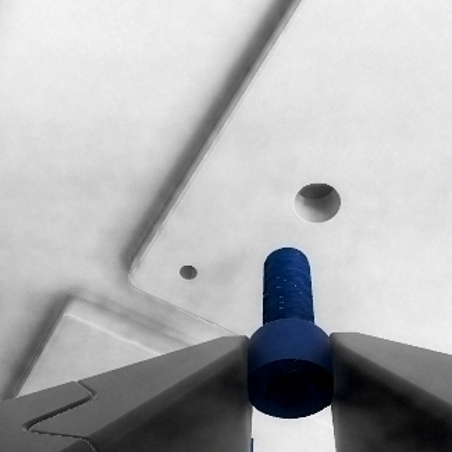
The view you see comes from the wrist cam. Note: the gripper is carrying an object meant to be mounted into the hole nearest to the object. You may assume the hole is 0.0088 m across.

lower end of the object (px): (286, 266)
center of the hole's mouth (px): (317, 203)
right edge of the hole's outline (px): (340, 202)
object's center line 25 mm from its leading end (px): (290, 374)
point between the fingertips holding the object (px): (295, 357)
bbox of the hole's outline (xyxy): [294, 183, 339, 222]
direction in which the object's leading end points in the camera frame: [0.00, -0.62, 0.79]
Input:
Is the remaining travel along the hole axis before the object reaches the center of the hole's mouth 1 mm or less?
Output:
no
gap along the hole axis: 17.0 mm
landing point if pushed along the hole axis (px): (285, 213)
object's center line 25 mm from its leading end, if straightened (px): (288, 375)
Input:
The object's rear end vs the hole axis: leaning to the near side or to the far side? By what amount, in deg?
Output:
near side, 0.3 degrees
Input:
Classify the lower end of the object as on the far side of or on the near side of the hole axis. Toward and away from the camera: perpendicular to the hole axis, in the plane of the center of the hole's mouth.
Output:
far side
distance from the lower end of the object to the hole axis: 6.5 mm
